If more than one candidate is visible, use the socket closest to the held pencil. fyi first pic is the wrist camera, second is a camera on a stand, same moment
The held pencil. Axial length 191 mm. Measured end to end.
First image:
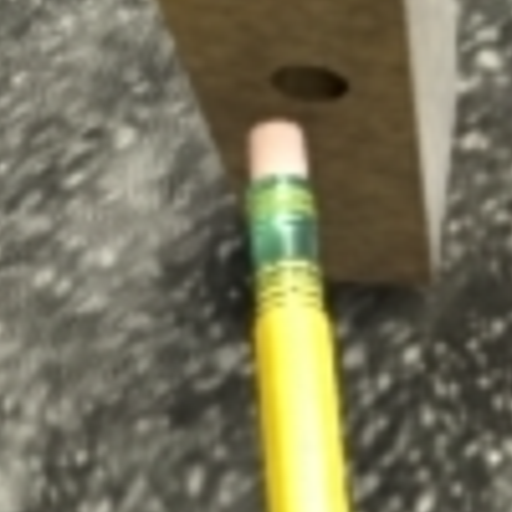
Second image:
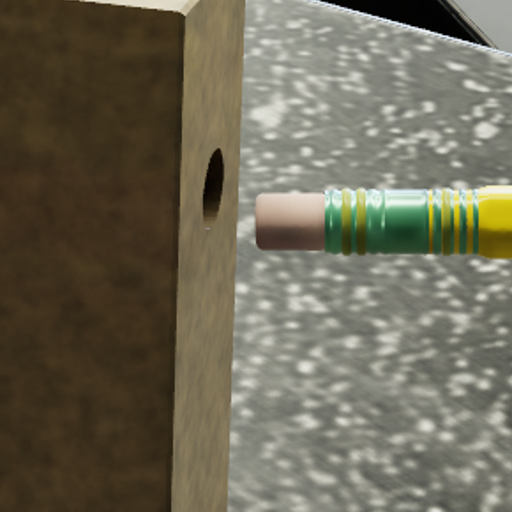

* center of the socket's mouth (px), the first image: x=308, y=83
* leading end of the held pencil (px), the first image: x=274, y=132
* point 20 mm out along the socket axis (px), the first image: x=286, y=240
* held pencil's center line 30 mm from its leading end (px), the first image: x=295, y=370
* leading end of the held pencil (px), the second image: x=255, y=221
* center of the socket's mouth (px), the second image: x=213, y=189
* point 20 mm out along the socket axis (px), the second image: x=392, y=212
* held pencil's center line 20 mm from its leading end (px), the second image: x=441, y=222
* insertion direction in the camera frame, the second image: [-0.94, -0.11, 0.32]
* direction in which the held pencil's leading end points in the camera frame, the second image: [-0.99, 0.01, 0.14]
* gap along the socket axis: 5.7 mm
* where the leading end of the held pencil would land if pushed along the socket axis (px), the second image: x=204, y=214
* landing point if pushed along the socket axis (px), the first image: x=281, y=89

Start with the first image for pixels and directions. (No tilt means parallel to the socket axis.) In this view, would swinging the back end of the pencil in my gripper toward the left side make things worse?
No

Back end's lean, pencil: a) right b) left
a

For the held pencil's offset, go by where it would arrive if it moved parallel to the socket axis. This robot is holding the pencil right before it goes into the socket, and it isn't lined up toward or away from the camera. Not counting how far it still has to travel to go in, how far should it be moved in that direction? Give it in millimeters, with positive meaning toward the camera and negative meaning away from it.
+2.4 mm

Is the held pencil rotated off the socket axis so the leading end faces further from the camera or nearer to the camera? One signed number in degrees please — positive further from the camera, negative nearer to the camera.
+5

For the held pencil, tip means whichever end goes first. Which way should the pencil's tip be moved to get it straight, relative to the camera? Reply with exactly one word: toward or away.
toward

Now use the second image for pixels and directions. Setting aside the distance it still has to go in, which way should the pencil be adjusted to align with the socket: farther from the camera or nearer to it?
Farther

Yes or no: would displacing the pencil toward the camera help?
No
